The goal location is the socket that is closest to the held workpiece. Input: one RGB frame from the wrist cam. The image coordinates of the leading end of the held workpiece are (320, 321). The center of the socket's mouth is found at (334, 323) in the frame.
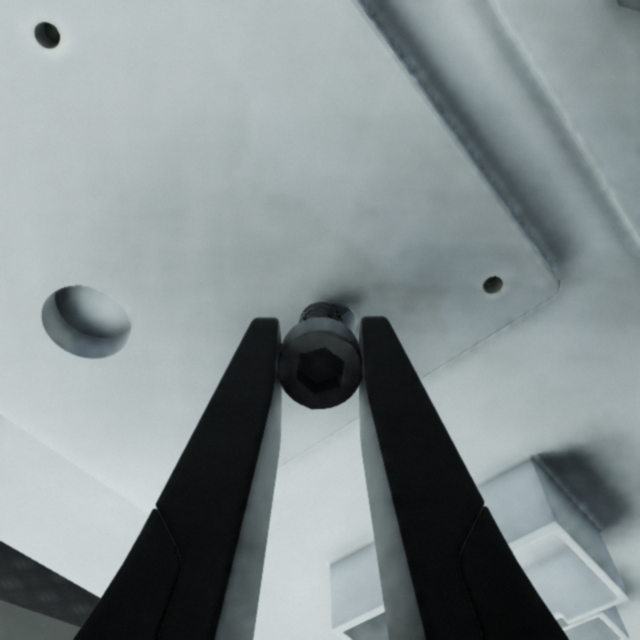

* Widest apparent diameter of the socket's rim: 44 px
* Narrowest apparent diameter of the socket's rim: 37 px
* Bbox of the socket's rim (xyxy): [312, 304, 356, 341]
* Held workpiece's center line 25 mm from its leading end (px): (320, 364)
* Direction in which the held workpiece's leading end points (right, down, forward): [0.00, -0.26, 0.97]
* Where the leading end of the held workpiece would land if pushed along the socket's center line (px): (320, 313)
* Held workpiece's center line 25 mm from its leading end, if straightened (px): (323, 406)

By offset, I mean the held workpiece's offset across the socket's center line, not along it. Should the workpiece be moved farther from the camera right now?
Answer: Yes

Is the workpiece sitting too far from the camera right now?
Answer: No

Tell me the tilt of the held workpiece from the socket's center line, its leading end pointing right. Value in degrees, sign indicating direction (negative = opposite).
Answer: 0

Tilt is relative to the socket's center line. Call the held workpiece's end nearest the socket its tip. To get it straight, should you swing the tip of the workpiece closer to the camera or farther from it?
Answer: closer

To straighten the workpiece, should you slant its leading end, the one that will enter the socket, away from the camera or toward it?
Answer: toward

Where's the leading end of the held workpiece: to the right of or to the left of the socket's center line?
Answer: Left
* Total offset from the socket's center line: 4 mm
